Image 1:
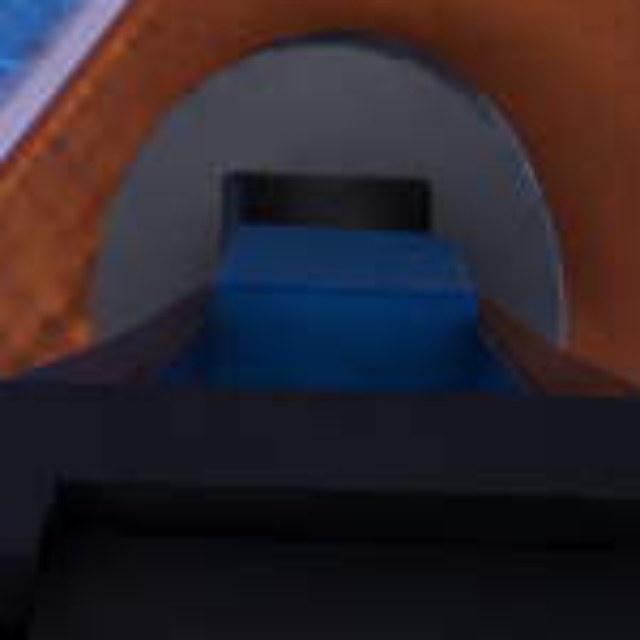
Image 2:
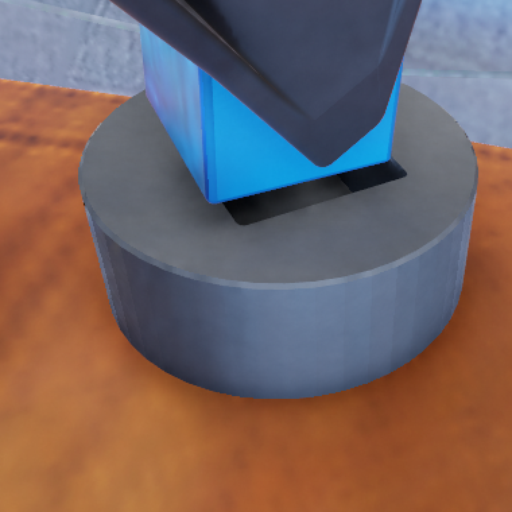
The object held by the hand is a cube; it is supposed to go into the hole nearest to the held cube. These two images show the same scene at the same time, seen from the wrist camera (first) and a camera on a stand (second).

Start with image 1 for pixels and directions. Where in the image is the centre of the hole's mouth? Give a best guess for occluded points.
(323, 295)
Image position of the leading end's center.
(339, 355)
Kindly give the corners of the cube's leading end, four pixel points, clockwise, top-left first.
(236, 222), (453, 233), (448, 496), (219, 483)
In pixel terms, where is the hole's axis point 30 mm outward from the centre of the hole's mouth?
(296, 374)
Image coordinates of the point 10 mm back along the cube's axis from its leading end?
(338, 382)
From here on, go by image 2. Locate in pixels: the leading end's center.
(268, 128)
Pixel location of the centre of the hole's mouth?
(289, 151)
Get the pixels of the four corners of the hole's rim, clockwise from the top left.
(169, 128), (329, 91), (409, 175), (238, 227)
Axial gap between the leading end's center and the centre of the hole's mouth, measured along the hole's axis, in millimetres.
7.8 mm
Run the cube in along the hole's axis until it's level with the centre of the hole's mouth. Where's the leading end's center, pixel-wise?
(270, 168)
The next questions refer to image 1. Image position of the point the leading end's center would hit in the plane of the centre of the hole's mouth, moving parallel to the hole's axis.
(344, 335)
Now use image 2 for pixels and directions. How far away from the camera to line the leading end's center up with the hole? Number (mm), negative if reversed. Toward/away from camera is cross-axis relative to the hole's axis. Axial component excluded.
4.5
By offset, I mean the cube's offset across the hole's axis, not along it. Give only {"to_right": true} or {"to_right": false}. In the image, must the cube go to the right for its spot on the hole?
{"to_right": true}
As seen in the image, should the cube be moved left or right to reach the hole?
Right
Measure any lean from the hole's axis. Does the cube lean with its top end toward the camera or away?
toward
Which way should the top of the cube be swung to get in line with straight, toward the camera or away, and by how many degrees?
Away from the camera, 3.7°
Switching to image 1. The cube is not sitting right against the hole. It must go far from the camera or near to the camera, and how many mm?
Near to the camera, by 3.6 mm.
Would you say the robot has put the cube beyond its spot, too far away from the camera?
Yes
